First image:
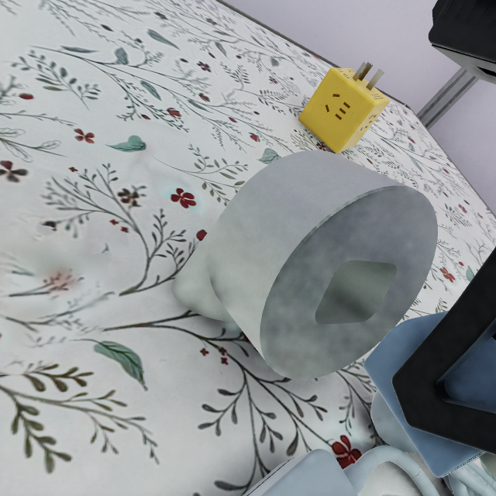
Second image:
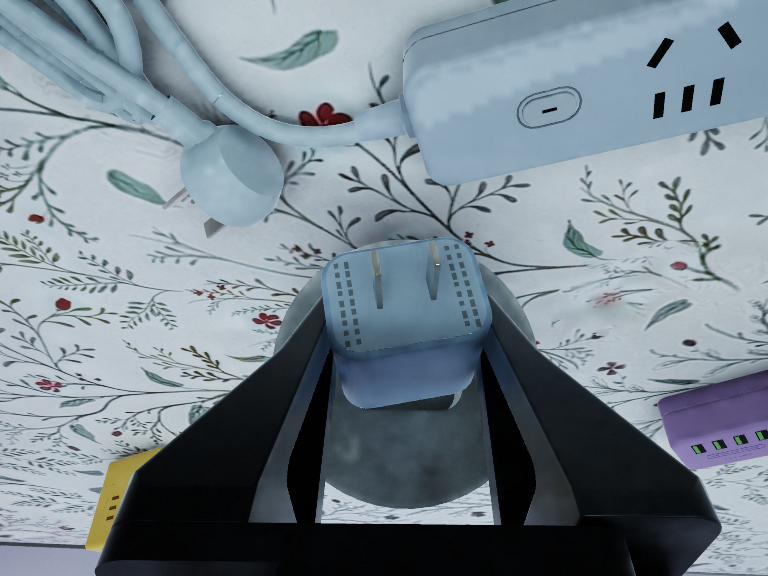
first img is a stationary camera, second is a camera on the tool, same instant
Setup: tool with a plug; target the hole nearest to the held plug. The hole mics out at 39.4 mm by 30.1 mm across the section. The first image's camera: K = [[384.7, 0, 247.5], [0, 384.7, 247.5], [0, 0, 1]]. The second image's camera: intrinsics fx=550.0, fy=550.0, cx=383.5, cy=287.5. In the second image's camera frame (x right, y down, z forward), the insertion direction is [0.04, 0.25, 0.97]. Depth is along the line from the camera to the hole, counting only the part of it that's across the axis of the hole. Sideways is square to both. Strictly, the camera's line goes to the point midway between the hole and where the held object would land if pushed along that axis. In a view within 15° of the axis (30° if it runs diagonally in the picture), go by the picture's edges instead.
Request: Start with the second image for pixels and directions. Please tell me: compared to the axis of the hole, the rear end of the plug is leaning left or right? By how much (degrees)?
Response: right, 1°

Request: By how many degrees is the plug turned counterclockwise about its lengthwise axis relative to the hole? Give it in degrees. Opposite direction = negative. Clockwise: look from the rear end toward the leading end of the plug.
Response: +11

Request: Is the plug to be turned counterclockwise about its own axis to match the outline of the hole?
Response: no

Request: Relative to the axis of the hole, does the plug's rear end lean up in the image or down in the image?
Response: up

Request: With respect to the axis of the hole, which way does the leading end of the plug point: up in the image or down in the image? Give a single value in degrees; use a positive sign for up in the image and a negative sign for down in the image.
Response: -14
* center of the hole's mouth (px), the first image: (357, 293)
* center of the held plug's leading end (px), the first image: (412, 336)
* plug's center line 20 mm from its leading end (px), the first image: (452, 386)
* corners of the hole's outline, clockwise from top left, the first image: (341, 258), (402, 264), (371, 321), (309, 325)
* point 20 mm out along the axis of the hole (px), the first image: (395, 323)
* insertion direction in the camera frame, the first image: [-0.49, -0.47, 0.73]
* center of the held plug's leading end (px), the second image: (403, 355)
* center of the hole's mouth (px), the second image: (404, 365)
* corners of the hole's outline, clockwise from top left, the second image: (349, 322), (460, 323), (462, 411), (346, 409)
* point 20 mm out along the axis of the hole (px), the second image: (404, 358)
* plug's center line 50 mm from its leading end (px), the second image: (405, 268)
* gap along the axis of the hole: 27.7 mm
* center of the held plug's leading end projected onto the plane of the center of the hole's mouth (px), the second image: (403, 366)
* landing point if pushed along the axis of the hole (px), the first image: (358, 293)

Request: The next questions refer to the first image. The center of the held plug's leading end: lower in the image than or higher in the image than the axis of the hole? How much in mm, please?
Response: higher, 0.3 mm
